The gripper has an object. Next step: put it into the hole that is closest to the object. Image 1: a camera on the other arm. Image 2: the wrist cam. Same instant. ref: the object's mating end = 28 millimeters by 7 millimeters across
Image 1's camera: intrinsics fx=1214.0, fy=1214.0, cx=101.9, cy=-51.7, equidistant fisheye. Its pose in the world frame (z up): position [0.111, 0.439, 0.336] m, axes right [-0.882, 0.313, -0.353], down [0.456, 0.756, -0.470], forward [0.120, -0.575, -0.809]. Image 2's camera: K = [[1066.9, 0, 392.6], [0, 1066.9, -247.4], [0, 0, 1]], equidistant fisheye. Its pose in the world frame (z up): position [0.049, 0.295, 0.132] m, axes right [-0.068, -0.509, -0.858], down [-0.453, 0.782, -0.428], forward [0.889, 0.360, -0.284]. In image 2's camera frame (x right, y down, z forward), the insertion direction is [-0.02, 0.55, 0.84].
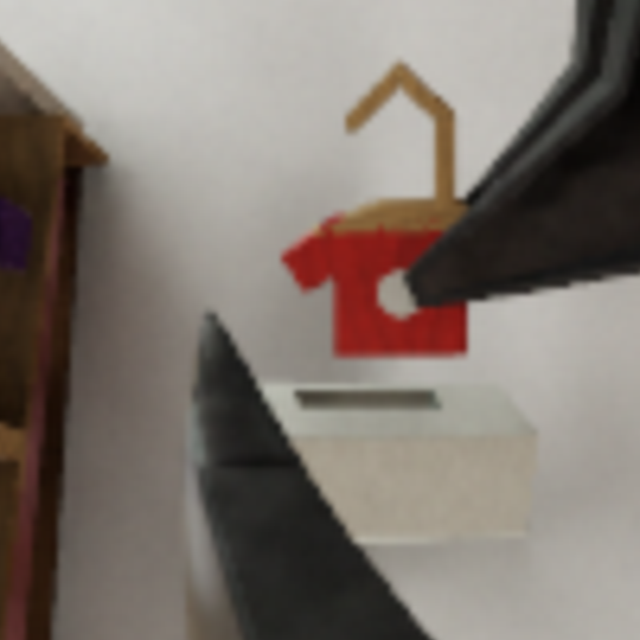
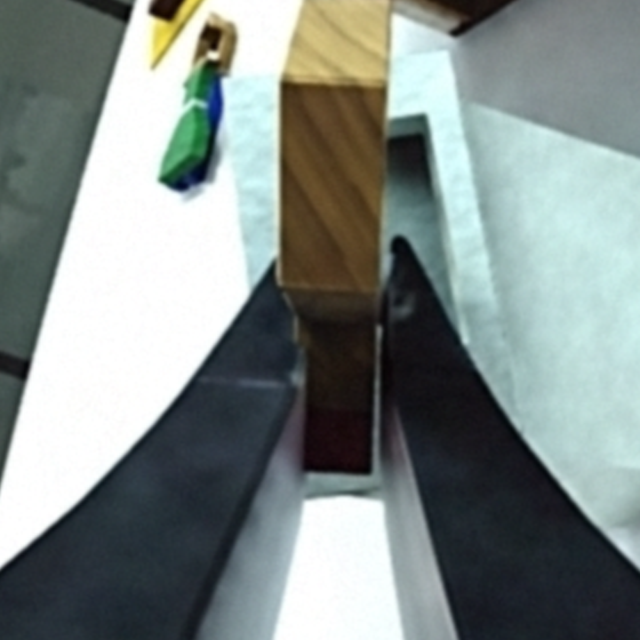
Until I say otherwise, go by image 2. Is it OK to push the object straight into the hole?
Not yet. Swing the object's tail end 5 degrees down in the image, pivoting on its leading end. Roll it 12 degrees counterclockwise, as seen from its tail end. Shift the object 7 mm right and 6 mm up in the image. Then push it straight in.
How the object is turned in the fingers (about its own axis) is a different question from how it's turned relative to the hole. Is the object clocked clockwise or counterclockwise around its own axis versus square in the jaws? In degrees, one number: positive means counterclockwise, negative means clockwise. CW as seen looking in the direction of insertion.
-1
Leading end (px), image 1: (400, 352)
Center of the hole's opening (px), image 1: (367, 399)
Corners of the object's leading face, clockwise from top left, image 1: (335, 347), (465, 345), (466, 356), (333, 357)
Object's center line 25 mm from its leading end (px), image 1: (401, 238)
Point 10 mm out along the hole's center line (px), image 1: (372, 356)
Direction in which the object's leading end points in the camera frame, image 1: [0.04, 1.00, -0.01]
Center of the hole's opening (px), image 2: (407, 232)
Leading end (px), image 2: (350, 263)
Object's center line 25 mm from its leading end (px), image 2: (345, 215)
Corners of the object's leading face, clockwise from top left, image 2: (327, 149), (386, 152), (375, 381), (313, 377)
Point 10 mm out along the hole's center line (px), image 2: (409, 221)
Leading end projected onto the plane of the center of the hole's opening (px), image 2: (352, 274)
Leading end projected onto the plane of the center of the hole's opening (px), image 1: (393, 411)
